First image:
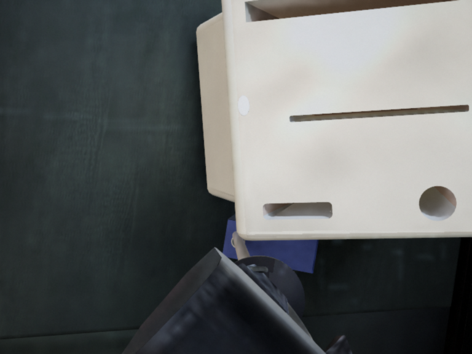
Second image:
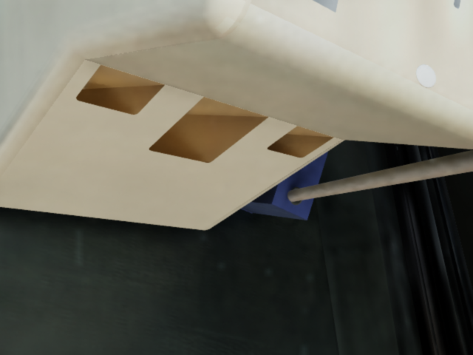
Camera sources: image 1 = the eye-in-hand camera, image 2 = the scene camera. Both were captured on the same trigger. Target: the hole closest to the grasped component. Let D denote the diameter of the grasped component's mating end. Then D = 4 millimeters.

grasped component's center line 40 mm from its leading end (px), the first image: (245, 261)
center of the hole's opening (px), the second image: (296, 196)
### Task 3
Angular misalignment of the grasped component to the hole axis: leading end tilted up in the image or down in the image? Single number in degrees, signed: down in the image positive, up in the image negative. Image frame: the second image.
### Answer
11
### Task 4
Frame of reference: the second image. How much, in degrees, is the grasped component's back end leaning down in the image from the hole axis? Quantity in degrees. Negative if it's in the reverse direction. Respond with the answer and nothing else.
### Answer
-11
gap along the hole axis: 0.4 mm
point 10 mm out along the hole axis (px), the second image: (317, 197)
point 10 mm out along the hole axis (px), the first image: (234, 245)
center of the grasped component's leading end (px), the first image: (236, 234)
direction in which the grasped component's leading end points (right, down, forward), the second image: [-0.63, 0.17, 0.76]
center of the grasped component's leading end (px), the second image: (290, 196)
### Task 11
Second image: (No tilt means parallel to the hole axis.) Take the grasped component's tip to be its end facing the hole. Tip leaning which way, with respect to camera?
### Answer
Toward the camera.
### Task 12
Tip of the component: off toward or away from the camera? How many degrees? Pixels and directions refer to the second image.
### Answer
Toward, 6°
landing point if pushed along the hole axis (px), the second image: (289, 196)
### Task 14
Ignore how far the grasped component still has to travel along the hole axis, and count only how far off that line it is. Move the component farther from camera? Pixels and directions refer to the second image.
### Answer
Yes
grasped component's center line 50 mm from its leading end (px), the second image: (437, 167)
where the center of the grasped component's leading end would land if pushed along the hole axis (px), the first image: (236, 234)
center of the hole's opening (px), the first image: (238, 241)
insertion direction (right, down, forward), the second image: [-0.54, -0.02, 0.84]
